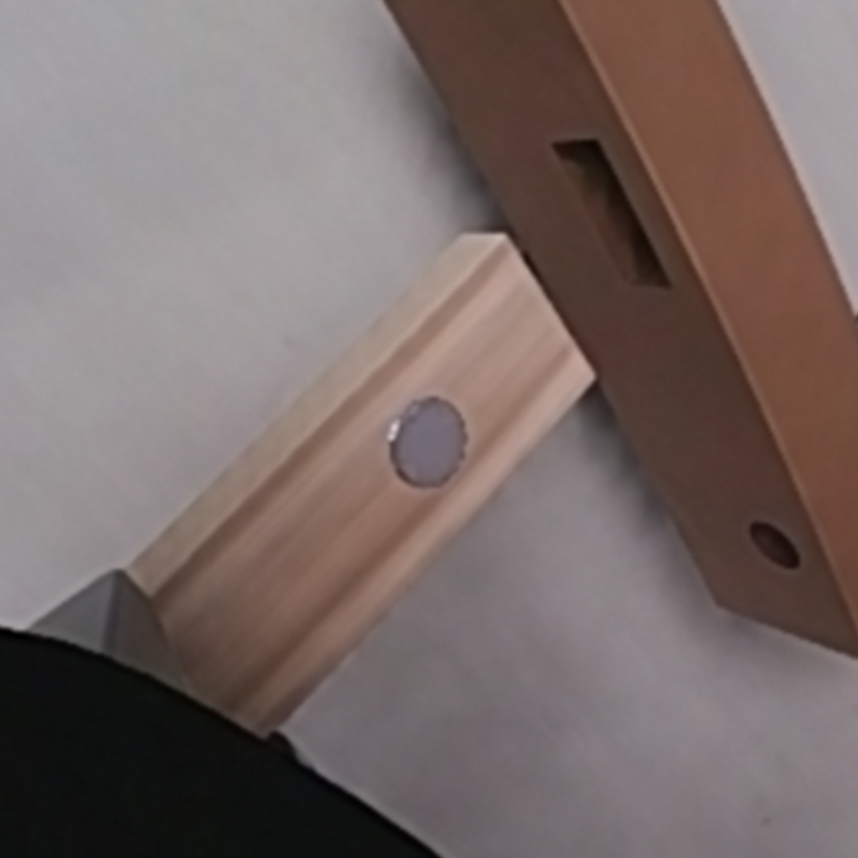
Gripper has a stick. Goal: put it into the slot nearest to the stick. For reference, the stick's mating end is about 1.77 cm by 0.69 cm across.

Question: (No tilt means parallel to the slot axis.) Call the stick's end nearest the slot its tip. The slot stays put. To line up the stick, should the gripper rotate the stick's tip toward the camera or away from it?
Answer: Rotate the tip 1.9° toward the camera.
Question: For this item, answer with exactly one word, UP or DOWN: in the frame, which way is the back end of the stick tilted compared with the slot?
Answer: DOWN
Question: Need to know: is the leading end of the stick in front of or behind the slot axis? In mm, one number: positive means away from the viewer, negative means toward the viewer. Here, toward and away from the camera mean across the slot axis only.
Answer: -10
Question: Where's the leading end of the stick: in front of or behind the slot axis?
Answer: in front
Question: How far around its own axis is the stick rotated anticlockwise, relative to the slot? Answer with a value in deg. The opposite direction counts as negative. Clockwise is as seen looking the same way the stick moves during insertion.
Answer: -1.0
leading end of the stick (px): [531, 305]
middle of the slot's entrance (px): [612, 215]
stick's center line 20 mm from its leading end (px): [392, 453]
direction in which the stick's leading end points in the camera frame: [0.66, -0.66, 0.36]
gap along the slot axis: 19 mm
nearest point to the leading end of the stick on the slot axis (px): [489, 320]
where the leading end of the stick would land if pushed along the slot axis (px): [659, 193]
